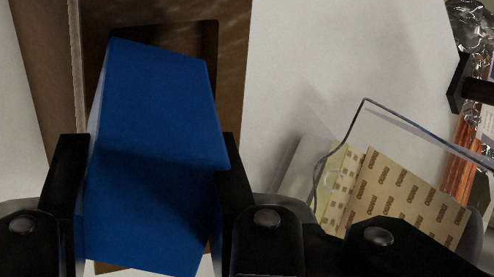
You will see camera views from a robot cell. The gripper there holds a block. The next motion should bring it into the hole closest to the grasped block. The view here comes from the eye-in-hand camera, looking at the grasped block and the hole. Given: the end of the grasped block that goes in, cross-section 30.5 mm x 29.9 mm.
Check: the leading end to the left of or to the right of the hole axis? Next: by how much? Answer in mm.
7.5 mm left
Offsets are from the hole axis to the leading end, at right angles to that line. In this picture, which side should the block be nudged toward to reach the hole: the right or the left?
It should be nudged toward the right.
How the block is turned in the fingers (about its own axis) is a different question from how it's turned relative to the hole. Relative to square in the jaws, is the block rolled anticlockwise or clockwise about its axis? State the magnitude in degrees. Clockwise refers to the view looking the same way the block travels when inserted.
15 degrees clockwise
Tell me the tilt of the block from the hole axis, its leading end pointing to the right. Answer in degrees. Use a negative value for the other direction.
8
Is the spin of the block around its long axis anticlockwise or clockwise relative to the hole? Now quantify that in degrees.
16 degrees clockwise
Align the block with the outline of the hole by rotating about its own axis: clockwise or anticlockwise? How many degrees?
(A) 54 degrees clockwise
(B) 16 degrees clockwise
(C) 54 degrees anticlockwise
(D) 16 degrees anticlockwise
D
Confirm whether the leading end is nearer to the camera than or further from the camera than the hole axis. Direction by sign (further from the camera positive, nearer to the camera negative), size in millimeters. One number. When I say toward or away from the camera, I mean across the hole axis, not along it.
0.1
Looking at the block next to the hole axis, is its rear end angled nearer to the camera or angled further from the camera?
Nearer
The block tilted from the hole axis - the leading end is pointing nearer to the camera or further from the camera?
Further
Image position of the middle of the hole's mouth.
[164, 70]
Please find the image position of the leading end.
[146, 92]
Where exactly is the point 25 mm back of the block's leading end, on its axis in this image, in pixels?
[146, 133]
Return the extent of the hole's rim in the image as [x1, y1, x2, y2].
[108, 16, 220, 122]
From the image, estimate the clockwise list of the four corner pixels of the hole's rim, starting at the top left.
[108, 28], [220, 16], [214, 107], [111, 122]
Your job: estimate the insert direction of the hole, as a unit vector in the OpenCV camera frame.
[-0.25, -0.50, 0.83]
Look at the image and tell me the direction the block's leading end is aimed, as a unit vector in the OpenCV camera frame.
[-0.04, -0.33, 0.94]
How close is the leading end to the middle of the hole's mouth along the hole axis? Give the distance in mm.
6.8 mm
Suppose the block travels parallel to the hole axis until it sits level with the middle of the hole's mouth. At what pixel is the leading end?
[142, 79]
